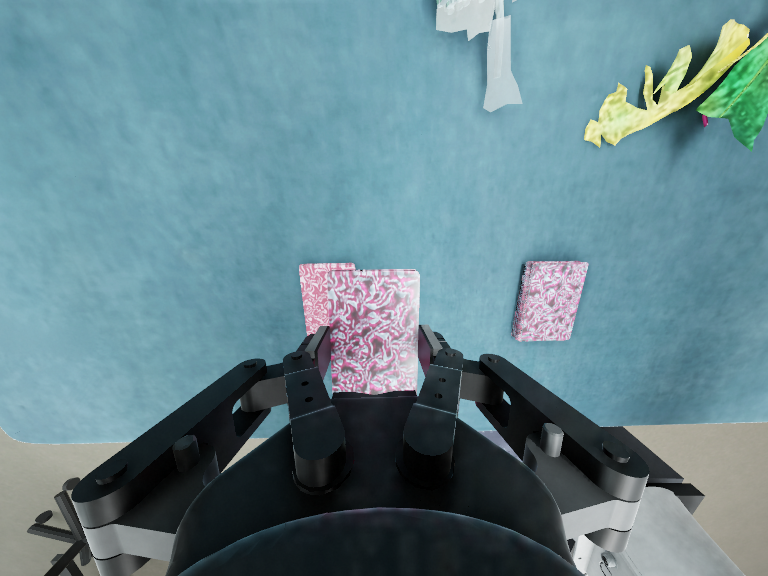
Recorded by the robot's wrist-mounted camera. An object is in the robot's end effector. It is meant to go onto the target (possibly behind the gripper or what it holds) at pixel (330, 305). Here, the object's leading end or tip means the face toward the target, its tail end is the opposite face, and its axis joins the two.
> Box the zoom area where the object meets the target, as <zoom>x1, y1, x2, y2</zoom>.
<zoom>250, 210, 490, 450</zoom>
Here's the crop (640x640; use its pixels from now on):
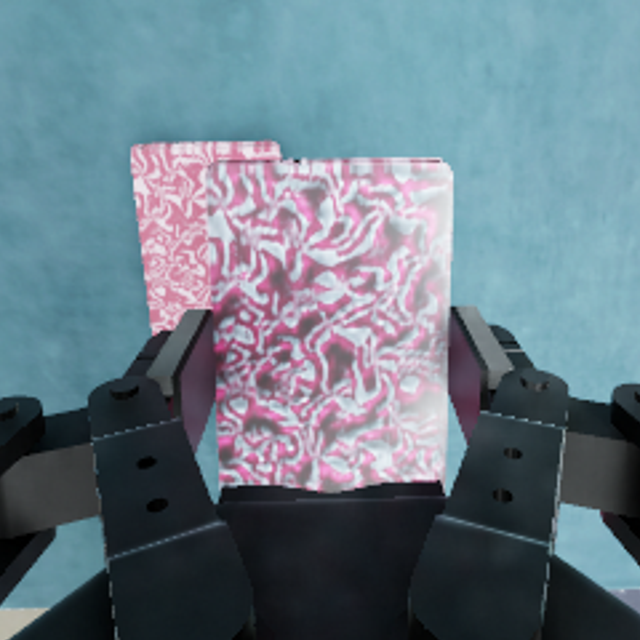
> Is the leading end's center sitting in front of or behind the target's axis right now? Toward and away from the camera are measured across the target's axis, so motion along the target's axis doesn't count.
In front
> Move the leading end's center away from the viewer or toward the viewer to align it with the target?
Away
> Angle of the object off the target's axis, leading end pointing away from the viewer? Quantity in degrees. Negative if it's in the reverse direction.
7
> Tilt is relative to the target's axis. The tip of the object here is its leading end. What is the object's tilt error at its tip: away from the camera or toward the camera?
The tip is off by 7° away from the camera.
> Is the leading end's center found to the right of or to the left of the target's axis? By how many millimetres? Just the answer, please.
42 mm right
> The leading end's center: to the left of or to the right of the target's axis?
Right
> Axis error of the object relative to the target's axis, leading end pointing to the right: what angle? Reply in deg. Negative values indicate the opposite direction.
2
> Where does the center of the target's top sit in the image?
(213, 255)
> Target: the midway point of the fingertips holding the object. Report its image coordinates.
(332, 347)
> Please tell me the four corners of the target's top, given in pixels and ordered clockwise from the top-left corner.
(127, 147), (280, 145), (290, 351), (153, 355)
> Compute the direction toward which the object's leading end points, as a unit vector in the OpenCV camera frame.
[-0.04, -0.17, 0.99]
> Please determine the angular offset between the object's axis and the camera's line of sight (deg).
22
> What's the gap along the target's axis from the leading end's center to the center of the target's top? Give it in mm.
Unclear from this far: about 81 to 107 mm. A closer look would help.
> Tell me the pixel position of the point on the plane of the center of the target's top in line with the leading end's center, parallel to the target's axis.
(333, 217)
